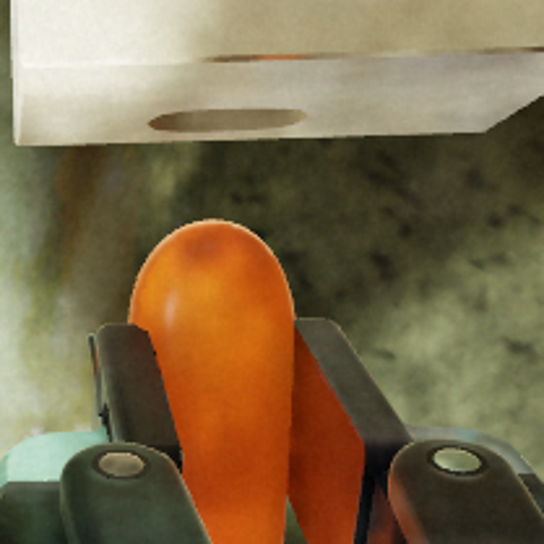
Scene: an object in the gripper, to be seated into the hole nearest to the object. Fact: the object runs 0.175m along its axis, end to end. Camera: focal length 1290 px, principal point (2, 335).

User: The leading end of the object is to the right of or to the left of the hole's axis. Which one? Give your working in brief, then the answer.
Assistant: Leading end at (209, 220), hole at (227, 120)
Gap along the axis ≈ 15.9 mm
Pushed straight in, it lands at (204, 99)
Its miss has a component of 21.9 px to the left
Scale that way ≈ 7.49 px/mm
Offset = 21.9 / 7.49 = 2.9 mm
Final answer: left
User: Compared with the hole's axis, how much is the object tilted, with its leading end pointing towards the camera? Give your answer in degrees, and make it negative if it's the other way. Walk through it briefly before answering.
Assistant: If it were straight, the object would be seen about 81° from end-on
It's seen about 86° from end-on
Its tail end leans 86 - 81 = 5° further from the camera, so its leading end points nearer to the camera
Final answer: 5
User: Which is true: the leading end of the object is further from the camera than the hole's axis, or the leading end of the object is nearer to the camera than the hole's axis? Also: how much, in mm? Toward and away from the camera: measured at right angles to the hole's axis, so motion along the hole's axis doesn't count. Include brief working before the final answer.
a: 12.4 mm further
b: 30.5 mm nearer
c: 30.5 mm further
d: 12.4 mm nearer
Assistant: Leading end at (209, 220), hole at (227, 120)
Gap along the axis ≈ 15.9 mm
Pushed straight in, it lands at (204, 99)
Its miss has a component of 22.2 px nearer to the camera
Scale that way ≈ 1.79 px/mm
Offset = 22.2 / 1.79 = 12.4 mm
Final answer: d
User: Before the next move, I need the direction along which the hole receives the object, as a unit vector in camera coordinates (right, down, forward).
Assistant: [-0.03, -1.00, 0.08]
